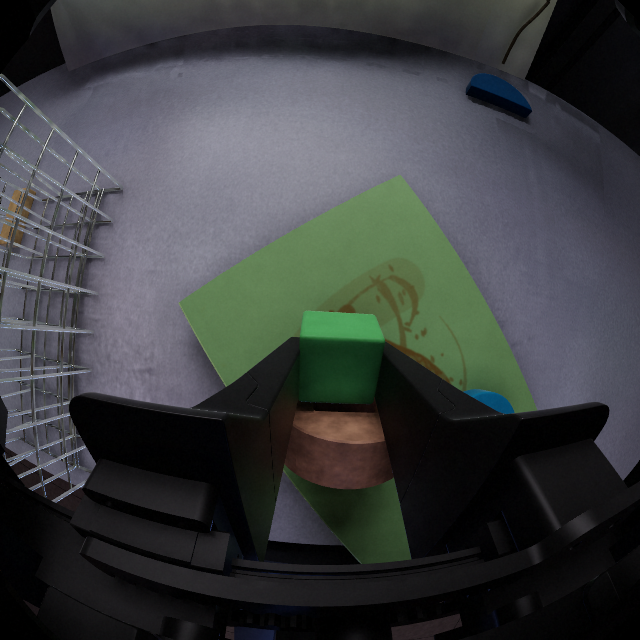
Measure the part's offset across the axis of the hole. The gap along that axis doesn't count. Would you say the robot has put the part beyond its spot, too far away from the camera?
No
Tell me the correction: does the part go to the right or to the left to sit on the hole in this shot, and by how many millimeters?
To the right, 5.7 millimeters
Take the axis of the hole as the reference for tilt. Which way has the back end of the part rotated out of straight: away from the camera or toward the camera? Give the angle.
Toward the camera, 11°
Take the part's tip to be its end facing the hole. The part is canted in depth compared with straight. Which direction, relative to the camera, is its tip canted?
Away from the camera
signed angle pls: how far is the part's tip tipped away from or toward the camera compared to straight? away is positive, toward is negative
+11°
